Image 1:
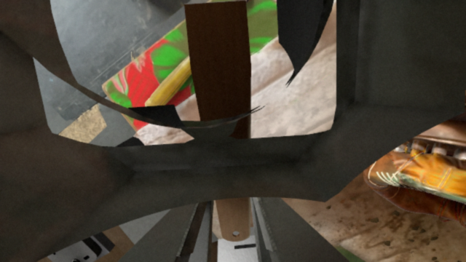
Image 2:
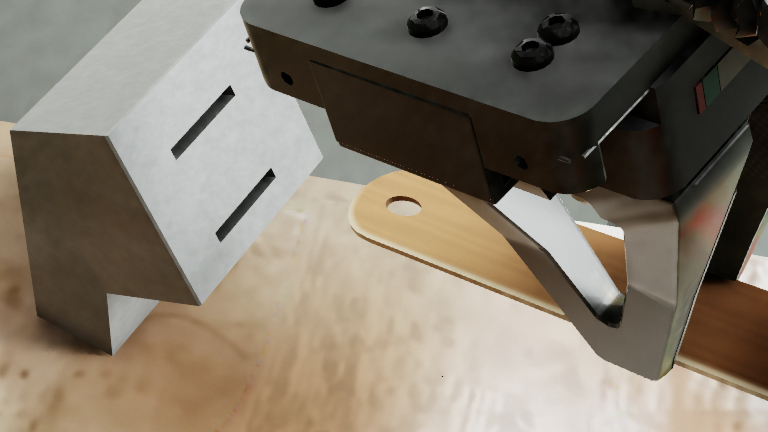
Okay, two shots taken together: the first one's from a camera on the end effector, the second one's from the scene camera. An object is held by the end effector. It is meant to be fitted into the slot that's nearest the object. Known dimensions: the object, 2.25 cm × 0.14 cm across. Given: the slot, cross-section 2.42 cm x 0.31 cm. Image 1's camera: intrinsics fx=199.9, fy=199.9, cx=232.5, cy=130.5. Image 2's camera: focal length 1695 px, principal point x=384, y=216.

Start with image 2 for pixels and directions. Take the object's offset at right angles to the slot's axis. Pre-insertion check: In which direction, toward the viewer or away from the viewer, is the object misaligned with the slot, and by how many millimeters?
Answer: Toward the viewer, 2 mm
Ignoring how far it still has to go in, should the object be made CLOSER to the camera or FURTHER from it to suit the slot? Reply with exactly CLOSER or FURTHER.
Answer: FURTHER
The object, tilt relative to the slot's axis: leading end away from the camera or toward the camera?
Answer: Away
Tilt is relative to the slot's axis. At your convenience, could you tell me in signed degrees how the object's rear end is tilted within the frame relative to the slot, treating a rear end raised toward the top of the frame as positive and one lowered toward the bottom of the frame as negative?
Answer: -12°
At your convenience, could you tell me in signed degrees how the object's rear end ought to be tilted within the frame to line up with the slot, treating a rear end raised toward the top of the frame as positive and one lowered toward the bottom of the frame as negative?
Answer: +12°
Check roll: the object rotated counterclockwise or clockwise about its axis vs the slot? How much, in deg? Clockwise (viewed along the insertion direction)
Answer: Counterclockwise, 1 degree
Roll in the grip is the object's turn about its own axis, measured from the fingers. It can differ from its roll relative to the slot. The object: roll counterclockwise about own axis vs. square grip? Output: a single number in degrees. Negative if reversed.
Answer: 0
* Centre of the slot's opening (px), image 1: x=246, y=246
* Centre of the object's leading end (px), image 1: x=236, y=240
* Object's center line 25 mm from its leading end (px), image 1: x=235, y=225
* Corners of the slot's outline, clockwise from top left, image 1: x=234, y=245, x=258, y=243, x=259, y=246, x=234, y=249
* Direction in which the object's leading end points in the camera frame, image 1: [0.05, 0.79, 0.62]
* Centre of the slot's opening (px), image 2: x=246, y=204
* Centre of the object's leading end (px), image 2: x=361, y=192
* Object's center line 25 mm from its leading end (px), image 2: x=445, y=223
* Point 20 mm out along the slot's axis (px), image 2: x=311, y=210
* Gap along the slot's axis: 36 mm
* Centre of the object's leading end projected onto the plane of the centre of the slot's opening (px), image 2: x=242, y=182
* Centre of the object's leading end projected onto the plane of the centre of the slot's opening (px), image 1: x=245, y=252
